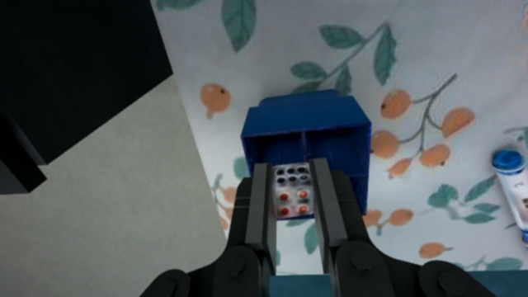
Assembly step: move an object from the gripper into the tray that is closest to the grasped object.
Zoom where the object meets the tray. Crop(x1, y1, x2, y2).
crop(210, 90, 370, 250)
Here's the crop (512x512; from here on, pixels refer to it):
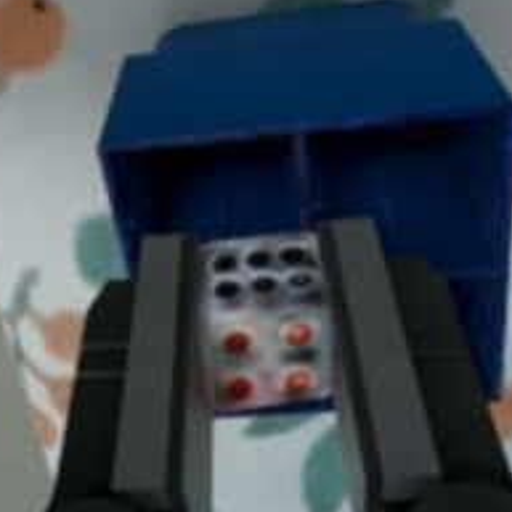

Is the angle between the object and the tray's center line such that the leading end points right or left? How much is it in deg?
0°

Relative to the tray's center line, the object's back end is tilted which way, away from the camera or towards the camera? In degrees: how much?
0°

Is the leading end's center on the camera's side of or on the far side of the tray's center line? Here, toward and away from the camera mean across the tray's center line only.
Camera's side

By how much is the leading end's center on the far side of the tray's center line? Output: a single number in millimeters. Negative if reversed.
-2.4

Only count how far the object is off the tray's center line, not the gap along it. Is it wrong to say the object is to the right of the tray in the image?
No

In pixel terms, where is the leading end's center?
(261, 280)

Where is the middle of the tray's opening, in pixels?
(213, 221)

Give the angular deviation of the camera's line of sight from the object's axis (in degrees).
40°

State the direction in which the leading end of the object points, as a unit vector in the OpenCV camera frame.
[0.06, -0.54, 0.84]

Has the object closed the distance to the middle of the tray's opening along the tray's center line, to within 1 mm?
No

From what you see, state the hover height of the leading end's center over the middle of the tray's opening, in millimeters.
17.8 mm

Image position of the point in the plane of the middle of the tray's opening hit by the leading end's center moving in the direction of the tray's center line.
(258, 208)
